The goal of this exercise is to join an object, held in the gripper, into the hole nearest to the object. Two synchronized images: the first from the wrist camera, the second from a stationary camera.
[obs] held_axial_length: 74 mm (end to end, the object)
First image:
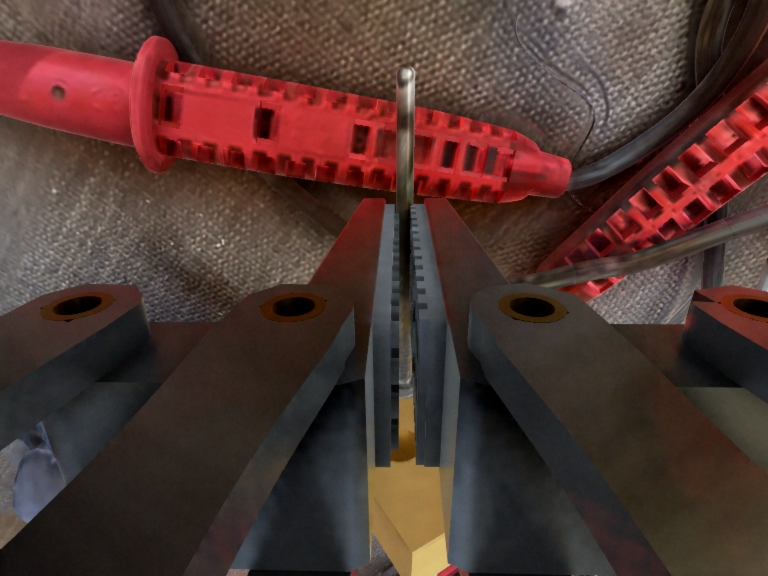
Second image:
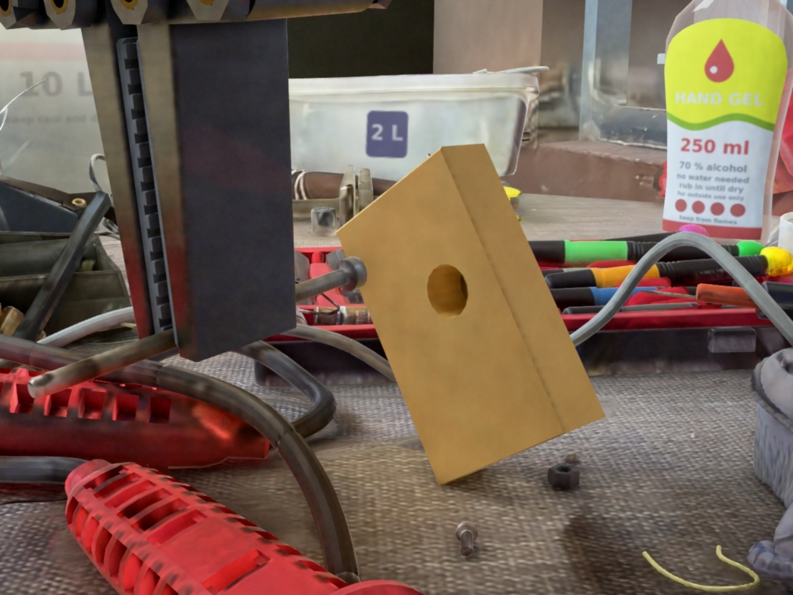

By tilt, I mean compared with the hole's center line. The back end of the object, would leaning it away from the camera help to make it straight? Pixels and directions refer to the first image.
No
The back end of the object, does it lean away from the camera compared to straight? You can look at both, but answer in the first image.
Yes
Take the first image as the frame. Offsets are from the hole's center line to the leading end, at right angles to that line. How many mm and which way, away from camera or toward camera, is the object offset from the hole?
8.4 mm toward the camera.
